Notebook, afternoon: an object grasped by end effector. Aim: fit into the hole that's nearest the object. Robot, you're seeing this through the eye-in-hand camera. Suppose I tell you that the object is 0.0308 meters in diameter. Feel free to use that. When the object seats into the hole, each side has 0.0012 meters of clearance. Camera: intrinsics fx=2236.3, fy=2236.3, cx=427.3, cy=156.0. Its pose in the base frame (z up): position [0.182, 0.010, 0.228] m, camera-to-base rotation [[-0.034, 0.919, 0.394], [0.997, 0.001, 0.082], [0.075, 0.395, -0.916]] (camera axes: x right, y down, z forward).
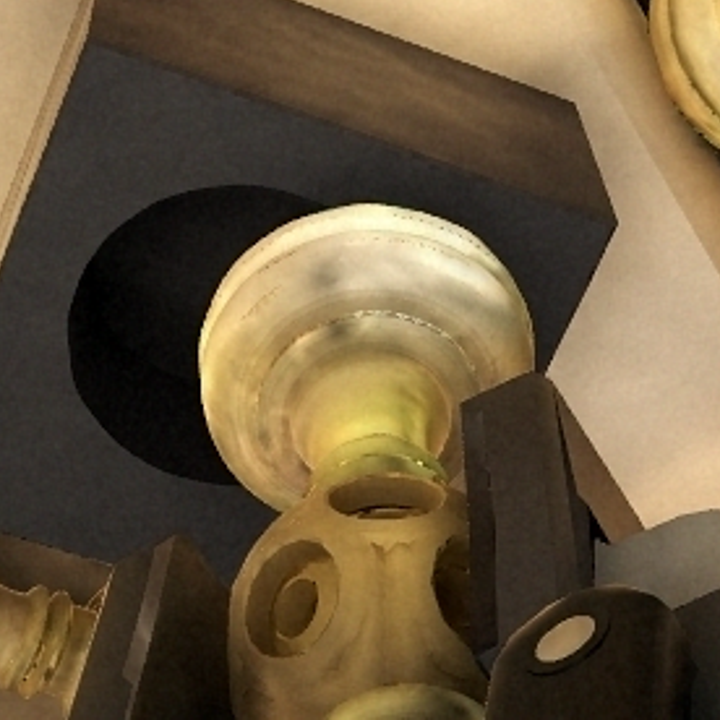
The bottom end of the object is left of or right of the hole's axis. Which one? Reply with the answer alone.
Right
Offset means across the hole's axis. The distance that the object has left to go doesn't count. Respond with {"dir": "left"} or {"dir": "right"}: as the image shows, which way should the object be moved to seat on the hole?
{"dir": "left"}
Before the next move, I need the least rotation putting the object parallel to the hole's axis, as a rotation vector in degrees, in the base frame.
[-1, -2, 0]
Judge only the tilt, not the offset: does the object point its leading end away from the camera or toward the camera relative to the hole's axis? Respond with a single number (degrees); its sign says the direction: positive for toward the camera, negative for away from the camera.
2
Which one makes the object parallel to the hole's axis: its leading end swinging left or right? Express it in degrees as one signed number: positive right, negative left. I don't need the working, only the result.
-1
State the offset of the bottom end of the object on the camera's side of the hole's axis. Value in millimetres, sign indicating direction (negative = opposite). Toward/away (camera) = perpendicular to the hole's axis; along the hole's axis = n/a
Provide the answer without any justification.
5
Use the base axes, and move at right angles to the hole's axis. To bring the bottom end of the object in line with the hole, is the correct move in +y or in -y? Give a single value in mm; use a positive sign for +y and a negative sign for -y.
-12
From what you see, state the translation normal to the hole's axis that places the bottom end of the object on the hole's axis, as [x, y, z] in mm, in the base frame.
[5.5, -12.0, 0.0]
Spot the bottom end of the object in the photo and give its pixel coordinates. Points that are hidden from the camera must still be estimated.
[367, 348]
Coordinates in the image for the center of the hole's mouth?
[237, 339]
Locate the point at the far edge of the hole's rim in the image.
[246, 485]
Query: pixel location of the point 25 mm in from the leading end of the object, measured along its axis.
[377, 498]
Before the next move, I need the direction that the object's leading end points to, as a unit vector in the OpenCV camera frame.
[-0.06, -0.42, 0.91]
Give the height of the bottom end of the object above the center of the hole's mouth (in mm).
12
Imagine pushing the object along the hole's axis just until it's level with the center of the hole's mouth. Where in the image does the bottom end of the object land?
[361, 289]
